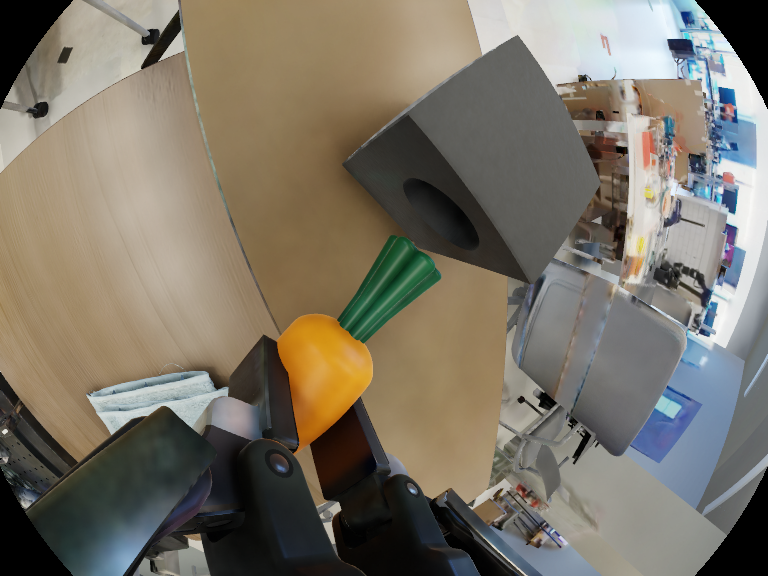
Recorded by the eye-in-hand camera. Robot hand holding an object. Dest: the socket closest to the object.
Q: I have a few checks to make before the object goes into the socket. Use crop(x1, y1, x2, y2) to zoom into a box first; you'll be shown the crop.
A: crop(200, 120, 600, 520)
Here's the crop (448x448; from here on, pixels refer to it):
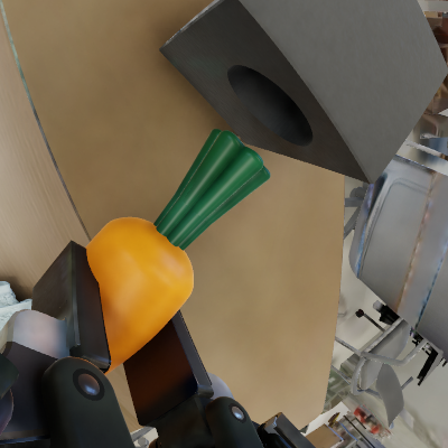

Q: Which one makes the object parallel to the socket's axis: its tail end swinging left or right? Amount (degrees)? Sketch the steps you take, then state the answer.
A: Leading end at (245, 148)
50 mm back along its center line: (125, 286)
If it were straight, that would be at (121, 282)
The difference has a component of 5.8 px right
At about 3.62 px/mm, that's 5.8 / 3.62 = 1.6 mm
Its tail end leans asin(1.6 / 50) = 2° that way, so its leading end points left
Final answer: left, 2°

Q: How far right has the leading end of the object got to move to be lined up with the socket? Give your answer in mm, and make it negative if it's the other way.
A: -3.0

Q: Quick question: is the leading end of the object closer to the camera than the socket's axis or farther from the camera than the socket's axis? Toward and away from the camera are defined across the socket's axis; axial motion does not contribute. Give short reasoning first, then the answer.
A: Leading end at (245, 148), socket at (268, 107)
Gap along the axis ≈ 12.1 mm
Pushed straight in, it lands at (273, 117)
Its miss has a component of 4.2 px farther from the camera
Scale that way ≈ 1.21 px/mm
Offset = 4.2 / 1.21 = 3.5 mm
Final answer: farther
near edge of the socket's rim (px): (282, 90)
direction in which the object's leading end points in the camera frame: [0.66, -0.75, 0.04]
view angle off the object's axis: 78°
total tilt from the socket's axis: 2°
